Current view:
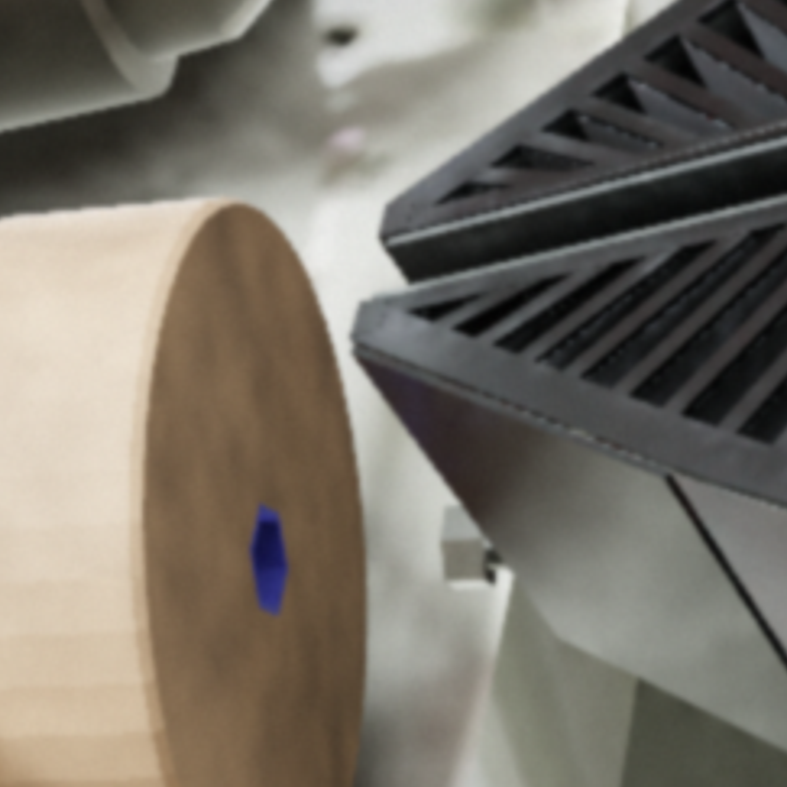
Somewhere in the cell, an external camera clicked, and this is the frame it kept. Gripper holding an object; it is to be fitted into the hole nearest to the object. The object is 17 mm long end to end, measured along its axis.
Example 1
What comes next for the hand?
It's lined up and straight, so guide it straight in.

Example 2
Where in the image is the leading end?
(450, 547)

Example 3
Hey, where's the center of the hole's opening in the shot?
(269, 559)

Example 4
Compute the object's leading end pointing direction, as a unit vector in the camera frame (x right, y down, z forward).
[-0.96, 0.04, 0.27]
